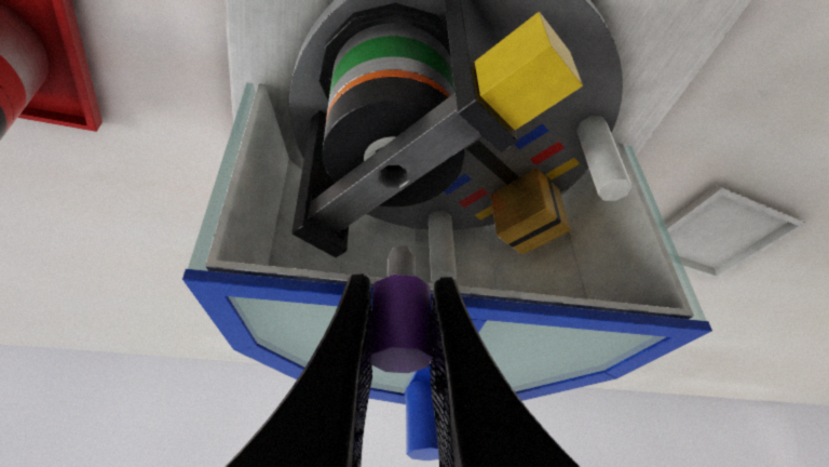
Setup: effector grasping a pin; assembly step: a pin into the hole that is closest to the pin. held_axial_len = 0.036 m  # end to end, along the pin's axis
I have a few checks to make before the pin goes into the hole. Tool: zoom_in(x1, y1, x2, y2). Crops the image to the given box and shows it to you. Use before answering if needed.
zoom_in(260, 60, 530, 330)
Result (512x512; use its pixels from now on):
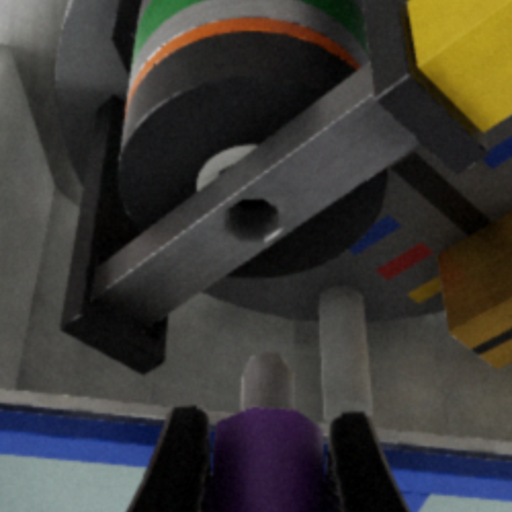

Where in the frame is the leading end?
[267, 361]

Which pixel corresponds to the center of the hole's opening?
[253, 221]

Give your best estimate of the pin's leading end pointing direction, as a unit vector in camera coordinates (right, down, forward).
[-0.01, -0.79, 0.61]

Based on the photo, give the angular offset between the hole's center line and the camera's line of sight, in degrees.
44.8°

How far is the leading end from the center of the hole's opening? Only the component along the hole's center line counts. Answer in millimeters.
34 mm

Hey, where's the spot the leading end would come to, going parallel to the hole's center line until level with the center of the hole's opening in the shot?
[267, 212]

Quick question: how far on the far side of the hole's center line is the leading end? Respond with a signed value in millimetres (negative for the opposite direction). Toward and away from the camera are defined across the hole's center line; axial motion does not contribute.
-2

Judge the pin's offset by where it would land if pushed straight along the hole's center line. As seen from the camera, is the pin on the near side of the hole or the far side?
near
